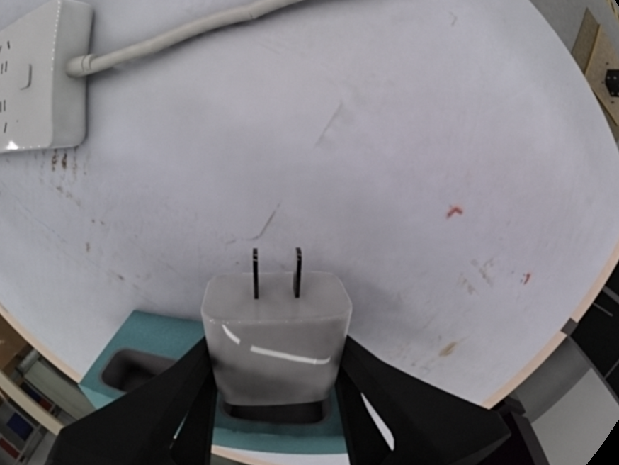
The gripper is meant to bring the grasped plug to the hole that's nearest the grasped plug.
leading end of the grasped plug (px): (275, 380)
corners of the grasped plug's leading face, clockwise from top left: (223, 358), (322, 355), (335, 401), (218, 406)
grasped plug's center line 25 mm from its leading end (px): (275, 343)
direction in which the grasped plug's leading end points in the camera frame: [-0.02, 0.95, 0.32]
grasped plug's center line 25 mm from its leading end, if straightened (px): (274, 343)
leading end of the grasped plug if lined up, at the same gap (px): (275, 376)
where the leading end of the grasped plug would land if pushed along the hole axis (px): (275, 401)
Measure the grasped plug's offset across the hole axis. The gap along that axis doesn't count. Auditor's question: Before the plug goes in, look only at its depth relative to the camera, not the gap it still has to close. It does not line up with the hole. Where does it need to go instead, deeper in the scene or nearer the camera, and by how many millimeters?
Deeper in the scene, 2.6 mm
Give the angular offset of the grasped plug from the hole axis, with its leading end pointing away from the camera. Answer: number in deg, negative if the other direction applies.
-1
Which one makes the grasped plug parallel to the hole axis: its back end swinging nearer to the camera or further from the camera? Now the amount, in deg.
nearer, 1 degree
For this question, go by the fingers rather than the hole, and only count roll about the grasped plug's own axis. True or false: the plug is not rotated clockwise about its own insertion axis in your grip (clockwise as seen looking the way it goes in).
True
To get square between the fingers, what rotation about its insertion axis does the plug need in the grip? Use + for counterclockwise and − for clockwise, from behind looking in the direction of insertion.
-2°
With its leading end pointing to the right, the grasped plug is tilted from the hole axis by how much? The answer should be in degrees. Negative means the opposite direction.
-1
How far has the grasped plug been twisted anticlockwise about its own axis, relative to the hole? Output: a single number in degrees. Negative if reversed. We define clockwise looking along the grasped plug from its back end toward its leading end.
9
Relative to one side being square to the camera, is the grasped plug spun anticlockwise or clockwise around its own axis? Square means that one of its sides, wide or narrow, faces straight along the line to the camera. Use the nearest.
anticlockwise
